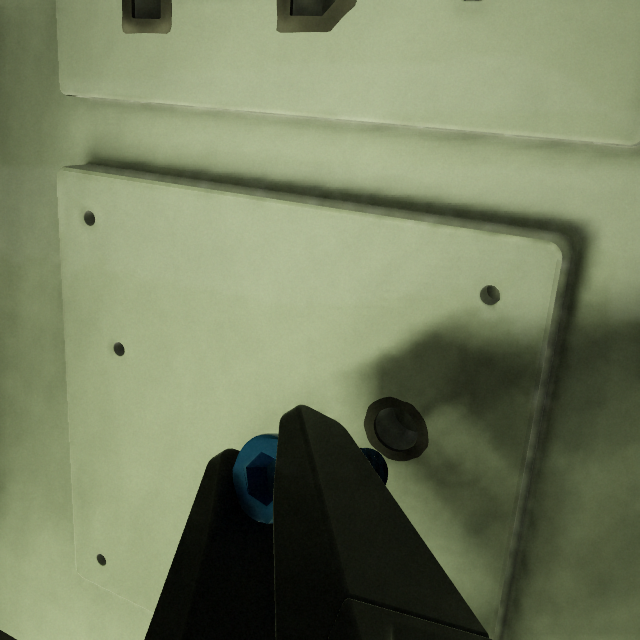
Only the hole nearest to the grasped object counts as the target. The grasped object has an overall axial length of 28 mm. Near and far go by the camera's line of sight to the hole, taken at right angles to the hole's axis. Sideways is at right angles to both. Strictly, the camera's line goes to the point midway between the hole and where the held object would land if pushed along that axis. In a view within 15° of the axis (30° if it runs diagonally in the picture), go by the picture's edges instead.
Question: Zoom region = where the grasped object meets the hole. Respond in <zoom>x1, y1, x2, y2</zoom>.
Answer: <zoom>330, 410, 460, 540</zoom>
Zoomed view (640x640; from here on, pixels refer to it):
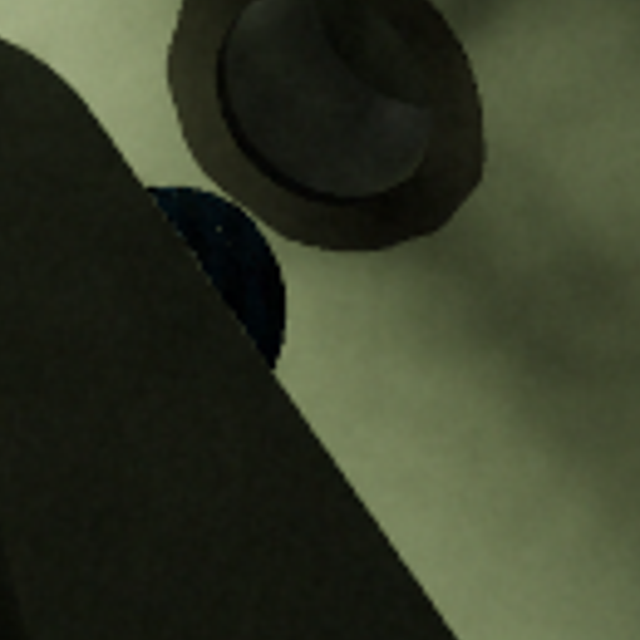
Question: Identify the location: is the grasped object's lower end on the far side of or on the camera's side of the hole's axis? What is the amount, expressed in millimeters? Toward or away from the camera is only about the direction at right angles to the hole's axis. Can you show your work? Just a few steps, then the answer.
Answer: Leading end at (192, 302), hole at (321, 97)
Gap along the axis ≈ 9.0 mm
Pushed straight in, it lands at (289, 202)
Its miss has a component of 97.1 px away from the camera
Scale that way ≈ 21.9 px/mm
Offset = 97.1 / 21.9 = 4.4 mm
Answer: far side, 4.4 mm
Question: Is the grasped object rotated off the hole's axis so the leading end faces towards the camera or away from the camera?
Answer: away
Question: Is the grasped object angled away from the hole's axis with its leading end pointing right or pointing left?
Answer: right
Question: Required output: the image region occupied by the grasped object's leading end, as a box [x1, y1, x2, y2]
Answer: [98, 186, 290, 420]
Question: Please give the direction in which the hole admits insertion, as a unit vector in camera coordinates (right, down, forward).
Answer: [0.47, -0.24, 0.85]
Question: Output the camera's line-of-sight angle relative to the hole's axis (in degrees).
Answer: 32 deg
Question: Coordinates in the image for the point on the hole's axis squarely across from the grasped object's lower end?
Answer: (225, 192)
